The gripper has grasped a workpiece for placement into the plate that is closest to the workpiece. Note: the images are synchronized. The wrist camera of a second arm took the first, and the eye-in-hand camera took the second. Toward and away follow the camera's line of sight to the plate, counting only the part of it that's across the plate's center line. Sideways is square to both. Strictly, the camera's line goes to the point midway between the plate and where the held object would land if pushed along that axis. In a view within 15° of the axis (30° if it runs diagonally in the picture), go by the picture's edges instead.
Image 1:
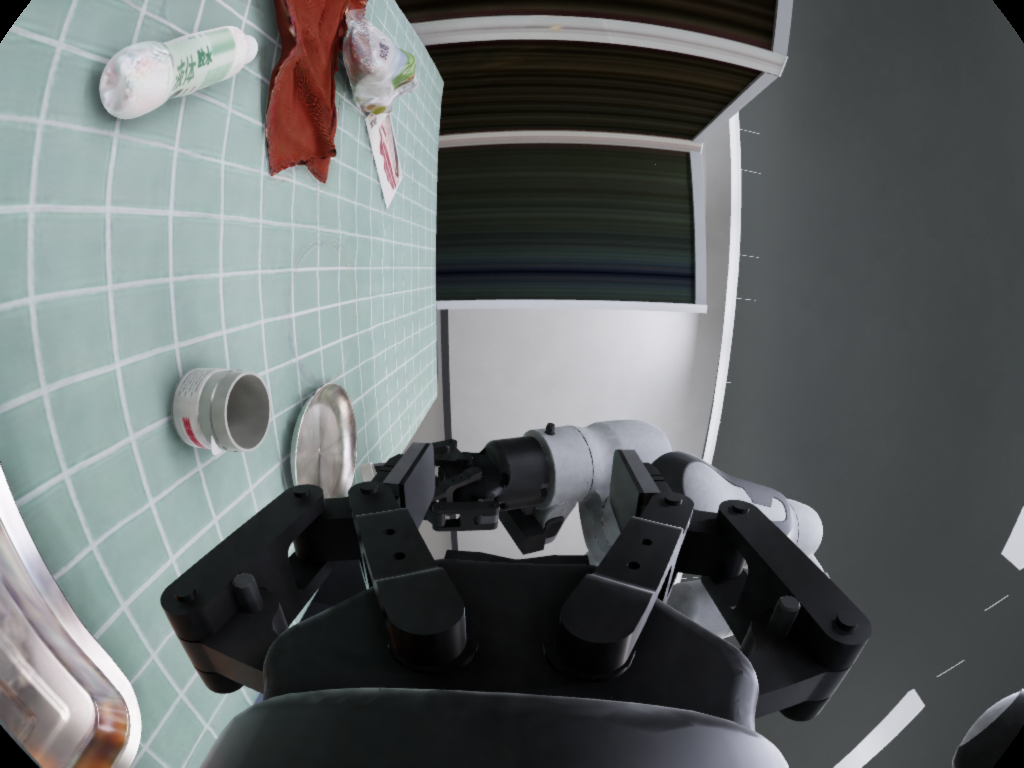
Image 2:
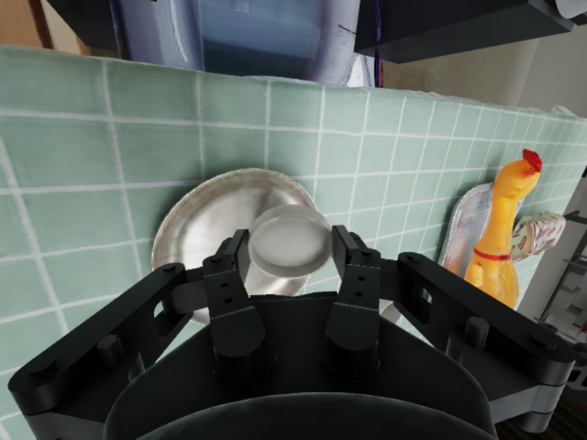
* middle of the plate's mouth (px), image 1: [330, 454]
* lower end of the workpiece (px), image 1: [369, 491]
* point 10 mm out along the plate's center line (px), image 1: [339, 455]
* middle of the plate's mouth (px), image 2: [250, 253]
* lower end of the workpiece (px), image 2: [290, 238]
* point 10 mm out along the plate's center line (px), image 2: [254, 259]
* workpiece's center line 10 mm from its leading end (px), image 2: [291, 248]
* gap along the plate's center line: 43.0 mm
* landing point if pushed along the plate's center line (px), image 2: [264, 215]
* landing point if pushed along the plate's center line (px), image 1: [329, 487]

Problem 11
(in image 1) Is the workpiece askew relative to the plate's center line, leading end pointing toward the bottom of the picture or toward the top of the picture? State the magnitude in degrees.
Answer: 24.8 deg down

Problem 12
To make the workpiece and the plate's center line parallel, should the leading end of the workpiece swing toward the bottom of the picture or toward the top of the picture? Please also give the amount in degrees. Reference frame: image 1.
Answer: 24.8 deg up

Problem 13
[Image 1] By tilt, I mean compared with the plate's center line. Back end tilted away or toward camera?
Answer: away

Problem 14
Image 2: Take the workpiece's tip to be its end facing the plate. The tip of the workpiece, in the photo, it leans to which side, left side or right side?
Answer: right
